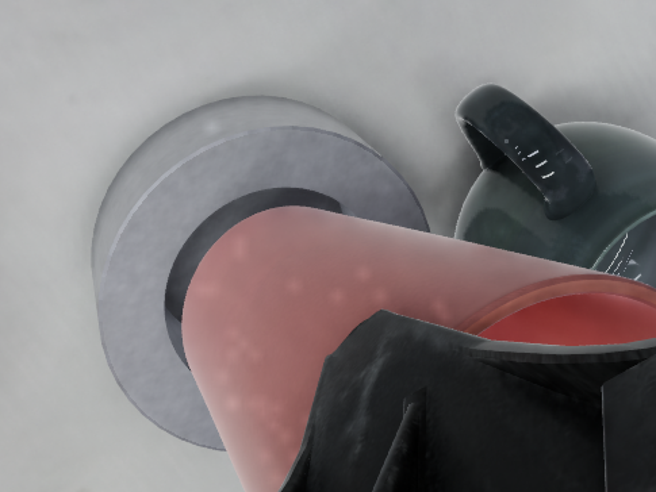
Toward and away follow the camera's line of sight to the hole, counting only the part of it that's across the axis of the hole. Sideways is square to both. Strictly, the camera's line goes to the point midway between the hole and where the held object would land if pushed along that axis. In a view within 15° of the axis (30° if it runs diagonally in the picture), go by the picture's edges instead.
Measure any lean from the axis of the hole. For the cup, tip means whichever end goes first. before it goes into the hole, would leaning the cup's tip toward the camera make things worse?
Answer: no

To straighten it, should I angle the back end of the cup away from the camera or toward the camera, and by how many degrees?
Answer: Away from the camera, 4 degrees

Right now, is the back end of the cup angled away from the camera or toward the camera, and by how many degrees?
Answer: Toward the camera, 4 degrees

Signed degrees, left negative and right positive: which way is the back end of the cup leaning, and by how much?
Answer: +10°

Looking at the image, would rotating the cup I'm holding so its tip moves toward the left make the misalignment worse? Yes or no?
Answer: Yes

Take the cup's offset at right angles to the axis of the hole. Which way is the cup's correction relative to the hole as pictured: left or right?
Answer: Right

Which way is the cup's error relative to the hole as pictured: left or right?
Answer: Left

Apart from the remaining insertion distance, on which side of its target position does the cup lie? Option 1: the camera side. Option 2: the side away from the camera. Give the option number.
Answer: 1

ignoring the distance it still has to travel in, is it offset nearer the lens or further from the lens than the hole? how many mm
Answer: nearer the lens, 9 mm

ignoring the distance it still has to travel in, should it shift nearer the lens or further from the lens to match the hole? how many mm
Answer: further from the lens, 9 mm
